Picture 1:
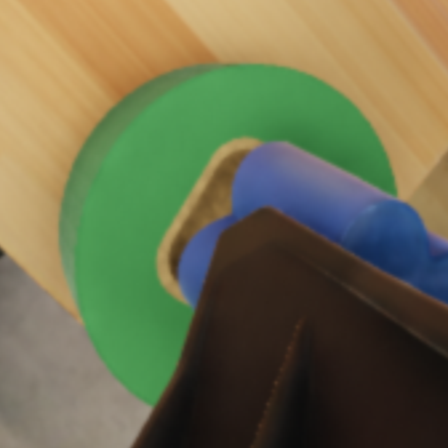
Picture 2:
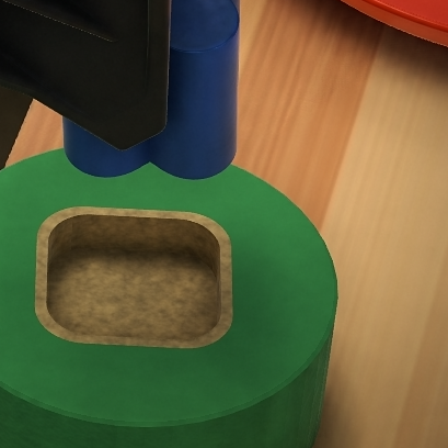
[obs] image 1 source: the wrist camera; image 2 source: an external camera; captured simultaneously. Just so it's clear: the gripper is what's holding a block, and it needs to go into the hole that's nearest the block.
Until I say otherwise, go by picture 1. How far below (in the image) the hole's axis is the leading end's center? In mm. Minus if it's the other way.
-7.4

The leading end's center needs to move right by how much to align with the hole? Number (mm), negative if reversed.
8.8

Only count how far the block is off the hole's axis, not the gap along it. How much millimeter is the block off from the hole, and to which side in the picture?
8.8 mm to the left

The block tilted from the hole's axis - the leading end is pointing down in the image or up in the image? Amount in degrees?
8 degrees up

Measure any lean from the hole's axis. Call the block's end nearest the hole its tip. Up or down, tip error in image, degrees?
Up 8°

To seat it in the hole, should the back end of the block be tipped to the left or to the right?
left

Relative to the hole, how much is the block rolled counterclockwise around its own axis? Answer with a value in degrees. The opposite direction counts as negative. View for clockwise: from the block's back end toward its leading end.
-2
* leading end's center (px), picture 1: [278, 244]
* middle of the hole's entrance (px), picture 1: [255, 237]
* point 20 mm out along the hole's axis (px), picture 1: [286, 256]
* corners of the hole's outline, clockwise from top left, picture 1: [236, 135], [344, 205], [274, 340], [153, 272]
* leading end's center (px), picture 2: [151, 113]
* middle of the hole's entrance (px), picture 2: [133, 275]
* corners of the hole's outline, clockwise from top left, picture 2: [49, 212], [220, 221], [221, 342], [44, 333]
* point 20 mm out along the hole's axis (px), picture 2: [139, 207]
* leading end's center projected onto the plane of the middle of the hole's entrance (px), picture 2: [141, 239]
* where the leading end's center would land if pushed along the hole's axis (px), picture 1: [222, 210]
